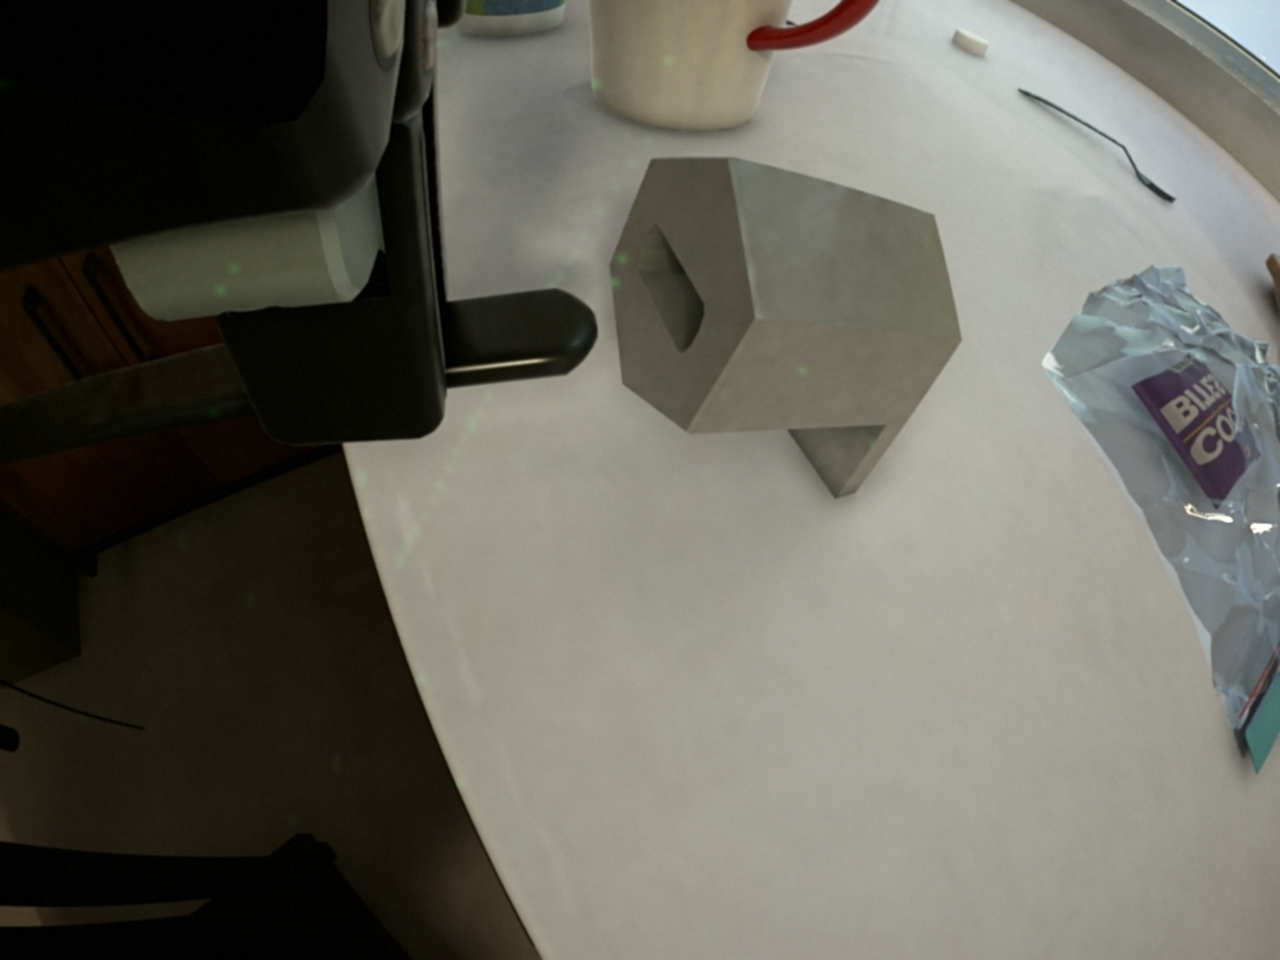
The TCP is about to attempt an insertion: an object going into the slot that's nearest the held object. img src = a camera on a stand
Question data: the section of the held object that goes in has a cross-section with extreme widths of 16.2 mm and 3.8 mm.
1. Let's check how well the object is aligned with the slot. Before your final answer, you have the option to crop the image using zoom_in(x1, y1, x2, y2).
zoom_in(350, 90, 820, 560)
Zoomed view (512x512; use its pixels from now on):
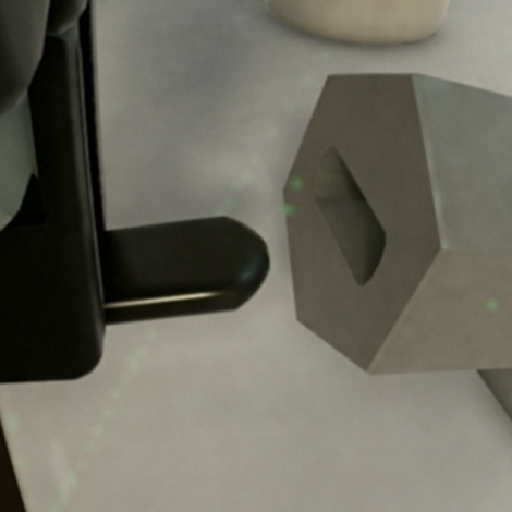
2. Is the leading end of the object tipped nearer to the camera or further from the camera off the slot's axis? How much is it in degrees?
19 degrees nearer
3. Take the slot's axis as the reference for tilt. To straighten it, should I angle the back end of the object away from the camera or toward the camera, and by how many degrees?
Toward the camera, 19 degrees
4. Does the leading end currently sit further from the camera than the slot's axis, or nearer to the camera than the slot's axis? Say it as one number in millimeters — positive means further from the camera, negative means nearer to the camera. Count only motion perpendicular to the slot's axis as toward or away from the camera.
-7
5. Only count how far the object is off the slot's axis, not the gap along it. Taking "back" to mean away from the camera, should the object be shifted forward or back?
back
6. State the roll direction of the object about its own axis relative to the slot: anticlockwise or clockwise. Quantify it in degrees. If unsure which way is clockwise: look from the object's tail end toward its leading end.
11 degrees anticlockwise
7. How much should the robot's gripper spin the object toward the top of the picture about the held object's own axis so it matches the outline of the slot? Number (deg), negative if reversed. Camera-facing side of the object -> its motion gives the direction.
-11
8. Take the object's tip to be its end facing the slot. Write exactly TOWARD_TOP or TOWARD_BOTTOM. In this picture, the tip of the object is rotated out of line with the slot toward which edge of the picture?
TOWARD_TOP
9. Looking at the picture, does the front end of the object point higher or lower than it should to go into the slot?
higher
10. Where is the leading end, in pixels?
[269, 256]
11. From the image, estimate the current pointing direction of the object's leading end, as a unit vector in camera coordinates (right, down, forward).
[0.99, -0.11, 0.11]
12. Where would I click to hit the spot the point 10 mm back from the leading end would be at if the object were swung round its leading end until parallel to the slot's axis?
[182, 255]
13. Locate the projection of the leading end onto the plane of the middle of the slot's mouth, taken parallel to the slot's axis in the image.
[372, 259]
